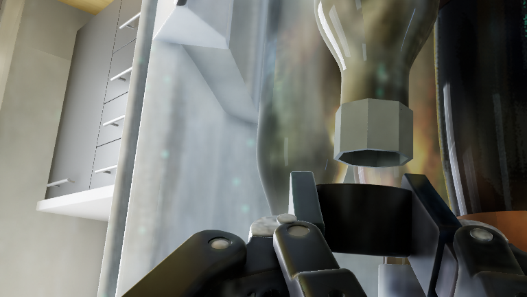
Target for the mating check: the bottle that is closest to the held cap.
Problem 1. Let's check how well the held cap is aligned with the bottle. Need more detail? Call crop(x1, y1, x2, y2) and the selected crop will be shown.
crop(280, 90, 480, 290)
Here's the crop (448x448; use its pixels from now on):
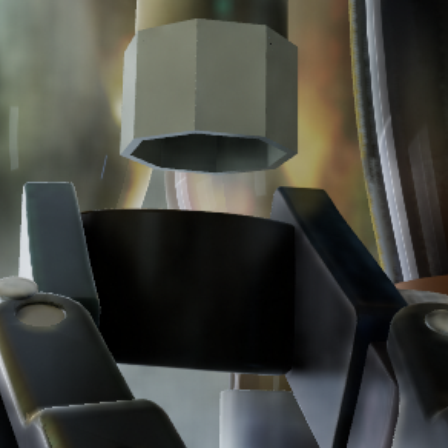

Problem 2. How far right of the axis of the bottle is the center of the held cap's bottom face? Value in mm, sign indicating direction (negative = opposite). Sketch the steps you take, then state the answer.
Leading end at [183, 220], bottle at [205, 155]
Gap along the axis ≈ 11.3 mm
Pushed straight on, it lands at [184, 141]
Its miss has a component of 21.6 px left
Scale that way ≈ 7.07 px/mm
Offset = 21.6 / 7.07 = 3.1 mm
Answer: -3.1

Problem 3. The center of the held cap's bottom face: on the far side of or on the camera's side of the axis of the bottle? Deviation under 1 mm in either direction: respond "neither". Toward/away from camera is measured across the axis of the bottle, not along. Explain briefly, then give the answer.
Leading end at [183, 220], bottle at [205, 155]
Gap along the axis ≈ 11.3 mm
Pushed straight on, it lands at [184, 141]
Its miss has a component of 13.2 px towards the camera
Scale that way ≈ 1.73 px/mm
Offset = 13.2 / 1.73 = 7.6 mm
Answer: Camera's side

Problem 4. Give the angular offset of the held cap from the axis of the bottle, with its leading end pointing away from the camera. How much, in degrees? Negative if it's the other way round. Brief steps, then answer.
If it were straight, the held cap would be seen about 79° from end-on
It's seen about 85° from end-on
Its back end leans 85 - 79 = 6° away from the camera, so its leading end points towards the camera
Answer: -6

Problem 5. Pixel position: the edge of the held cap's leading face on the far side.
[184, 230]

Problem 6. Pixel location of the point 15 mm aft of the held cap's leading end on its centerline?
[178, 330]

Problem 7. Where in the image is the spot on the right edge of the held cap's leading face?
[298, 226]

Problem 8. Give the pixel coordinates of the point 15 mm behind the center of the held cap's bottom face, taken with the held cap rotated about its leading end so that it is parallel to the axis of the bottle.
[181, 329]
